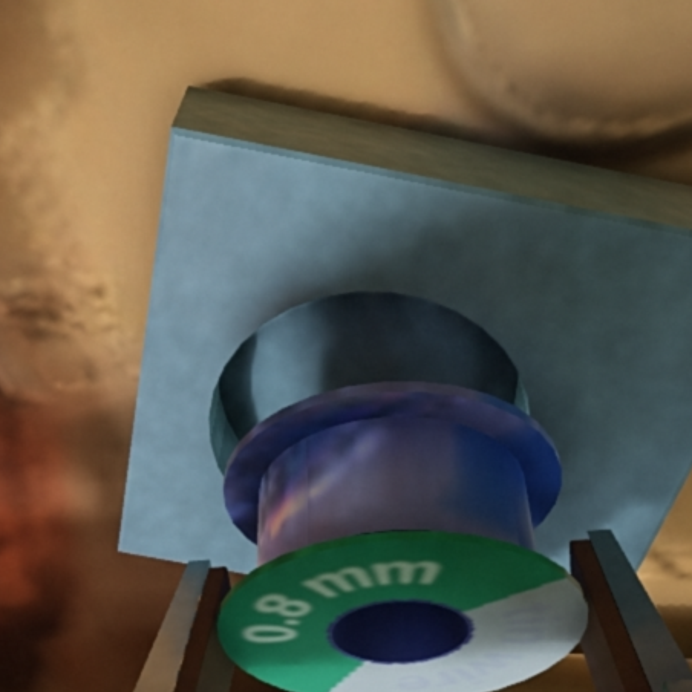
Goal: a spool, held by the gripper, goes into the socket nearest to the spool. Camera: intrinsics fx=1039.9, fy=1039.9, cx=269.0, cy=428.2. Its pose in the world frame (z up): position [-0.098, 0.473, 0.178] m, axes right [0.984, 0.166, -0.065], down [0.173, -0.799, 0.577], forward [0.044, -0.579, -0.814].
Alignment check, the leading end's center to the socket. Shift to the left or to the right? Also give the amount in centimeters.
left, 0.36 cm
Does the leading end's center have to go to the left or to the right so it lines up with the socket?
left
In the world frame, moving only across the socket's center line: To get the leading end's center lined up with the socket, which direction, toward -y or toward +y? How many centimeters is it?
-y, 0.18 cm
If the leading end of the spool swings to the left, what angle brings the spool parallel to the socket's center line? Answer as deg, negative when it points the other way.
-1
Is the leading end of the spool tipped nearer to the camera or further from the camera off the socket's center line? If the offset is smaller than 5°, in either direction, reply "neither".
nearer
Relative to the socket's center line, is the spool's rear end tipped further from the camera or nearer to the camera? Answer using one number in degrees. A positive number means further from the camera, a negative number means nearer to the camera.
+18
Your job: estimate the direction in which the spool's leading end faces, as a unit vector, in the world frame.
[-0.10, 0.29, -0.95]
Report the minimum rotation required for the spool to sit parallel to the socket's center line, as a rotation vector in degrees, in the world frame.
[-17, -6, 0]
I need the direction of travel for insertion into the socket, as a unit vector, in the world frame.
[0.00, 0.00, -1.00]
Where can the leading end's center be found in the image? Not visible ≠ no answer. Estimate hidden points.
(389, 486)
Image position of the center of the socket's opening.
(367, 433)
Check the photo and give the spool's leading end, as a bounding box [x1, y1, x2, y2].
[224, 381, 559, 568]
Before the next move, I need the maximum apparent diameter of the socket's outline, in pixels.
321 px
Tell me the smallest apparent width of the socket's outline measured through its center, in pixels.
259 px
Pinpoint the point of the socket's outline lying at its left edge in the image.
(209, 438)
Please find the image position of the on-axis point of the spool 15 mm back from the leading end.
(395, 564)
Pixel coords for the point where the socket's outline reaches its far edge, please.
(372, 552)
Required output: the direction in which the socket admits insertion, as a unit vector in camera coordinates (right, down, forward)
[0.06, -0.58, 0.81]
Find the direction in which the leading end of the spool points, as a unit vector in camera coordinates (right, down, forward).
[0.01, -0.80, 0.60]
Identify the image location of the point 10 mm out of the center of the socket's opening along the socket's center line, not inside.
(368, 466)
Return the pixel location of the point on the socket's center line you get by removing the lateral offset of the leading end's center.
(368, 491)
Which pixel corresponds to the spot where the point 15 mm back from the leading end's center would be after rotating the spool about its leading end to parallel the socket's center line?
(392, 545)
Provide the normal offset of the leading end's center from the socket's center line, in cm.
0.37 cm
